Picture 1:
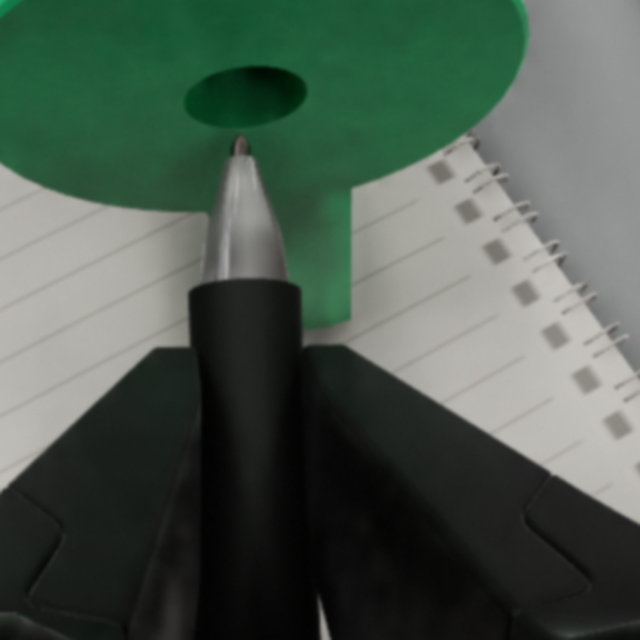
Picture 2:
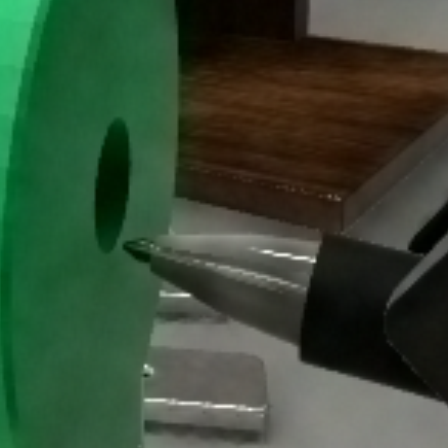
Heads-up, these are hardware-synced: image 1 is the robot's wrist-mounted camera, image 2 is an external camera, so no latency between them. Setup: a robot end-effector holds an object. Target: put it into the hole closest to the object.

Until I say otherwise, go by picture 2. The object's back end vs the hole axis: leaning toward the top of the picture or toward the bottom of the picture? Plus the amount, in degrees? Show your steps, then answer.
Leading end at (123, 245)
10 mm back along its center line: (234, 274)
If it were straight, that would be at (236, 261)
The difference has a component of 13.3 px toward the bottom of the picture
At about 11.75 px/mm, that's 13.3 / 11.75 = 1.1 mm
Its back end leans asin(1.1 / 10) = 6° that way, so its leading end points toward the top of the picture
So: 6 degrees down
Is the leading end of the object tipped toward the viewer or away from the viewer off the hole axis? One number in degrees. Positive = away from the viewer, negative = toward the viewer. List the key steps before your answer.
If it were straight, the object would be seen about 77° from end-on
It's seen about 75° from end-on
Its back end leans 77 - 75 = 2° toward the viewer, so its leading end points away from the viewer
So: 2
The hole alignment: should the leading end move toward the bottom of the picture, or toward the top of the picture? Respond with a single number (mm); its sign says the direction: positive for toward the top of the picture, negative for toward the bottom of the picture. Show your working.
Leading end at (123, 245), hole at (113, 185)
Gap along the axis ≈ 1.1 mm
Pushed straight in, it lands at (112, 243)
Its miss has a component of 57.8 px toward the bottom of the picture
Scale that way ≈ 11.22 px/mm
Offset = 57.8 / 11.22 = 5.2 mm
So: 5.2
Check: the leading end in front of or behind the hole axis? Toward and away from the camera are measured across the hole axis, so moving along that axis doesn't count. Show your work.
Picture 2: leading end at (123, 245), hole at (113, 185)
Picture 1: leading end at (240, 134), hole at (245, 98)
Let g be the gap along the axis, d the offset away from picture 2's camera, and s the offset downward in picture 2
s ≈ 5.1 mm
In picture 2 it looks 1.4 mm out along the axis: 0.97 g + 0.24 d - 0.01 s = 1.4
In picture 1 it looks -1.0 mm across the axis (right is positive): 0.87 d - 0.49 s = -1.0
Solving: g = 1.1 mm, d = 1.7 mm
So: behind
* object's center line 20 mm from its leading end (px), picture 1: (245, 325)
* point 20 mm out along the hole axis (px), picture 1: (269, 288)
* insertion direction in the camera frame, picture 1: [-0.11, -0.91, 0.39]
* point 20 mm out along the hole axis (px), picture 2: (348, 214)
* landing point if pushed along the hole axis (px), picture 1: (239, 124)
